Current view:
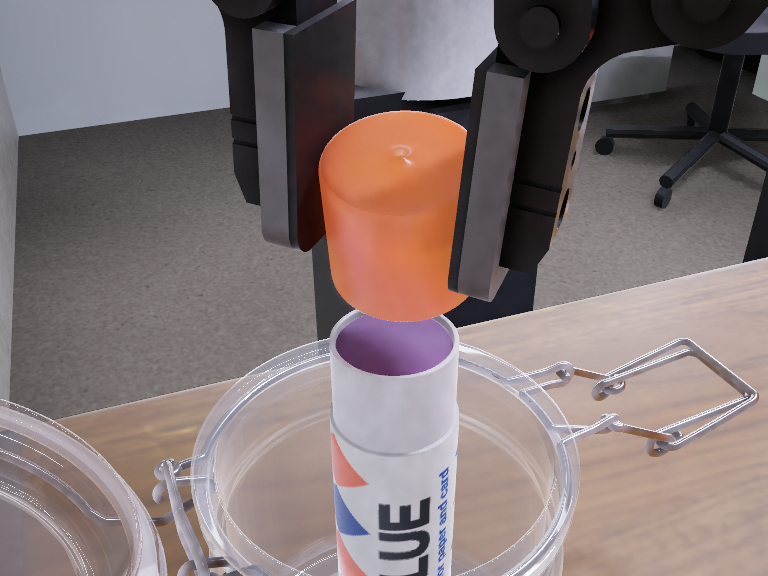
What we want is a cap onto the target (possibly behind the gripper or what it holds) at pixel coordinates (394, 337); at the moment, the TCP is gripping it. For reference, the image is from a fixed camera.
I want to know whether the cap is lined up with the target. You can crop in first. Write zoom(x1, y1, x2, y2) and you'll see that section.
zoom(270, 20, 740, 490)
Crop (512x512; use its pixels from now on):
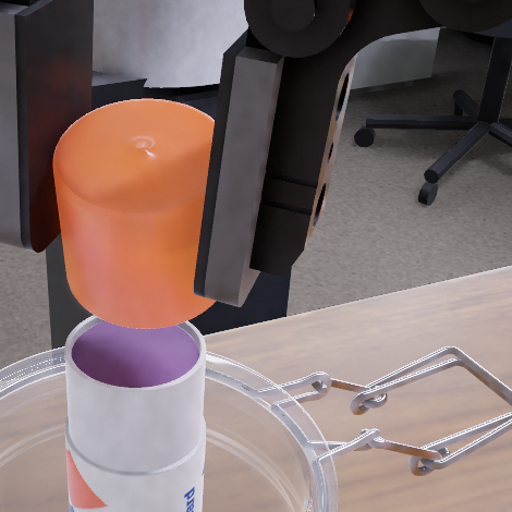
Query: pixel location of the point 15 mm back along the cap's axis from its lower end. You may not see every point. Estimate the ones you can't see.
(145, 199)
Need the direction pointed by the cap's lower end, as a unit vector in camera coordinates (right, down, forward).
[0.05, 0.66, 0.75]
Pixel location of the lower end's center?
(147, 266)
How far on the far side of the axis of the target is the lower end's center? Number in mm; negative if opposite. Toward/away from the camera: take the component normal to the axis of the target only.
-0.2
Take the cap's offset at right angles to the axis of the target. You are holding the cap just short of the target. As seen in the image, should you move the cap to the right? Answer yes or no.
No
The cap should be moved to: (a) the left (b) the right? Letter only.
a
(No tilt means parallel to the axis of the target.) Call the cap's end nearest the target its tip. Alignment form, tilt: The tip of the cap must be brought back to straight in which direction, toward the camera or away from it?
The tip must be brought back 15° toward the camera.
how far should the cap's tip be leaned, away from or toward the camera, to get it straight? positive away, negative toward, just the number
-15°
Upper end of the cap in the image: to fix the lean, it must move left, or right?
right
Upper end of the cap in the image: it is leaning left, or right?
left
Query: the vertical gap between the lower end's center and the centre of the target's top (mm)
16.6
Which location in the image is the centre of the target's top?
(135, 345)
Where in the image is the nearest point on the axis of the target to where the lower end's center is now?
(135, 265)
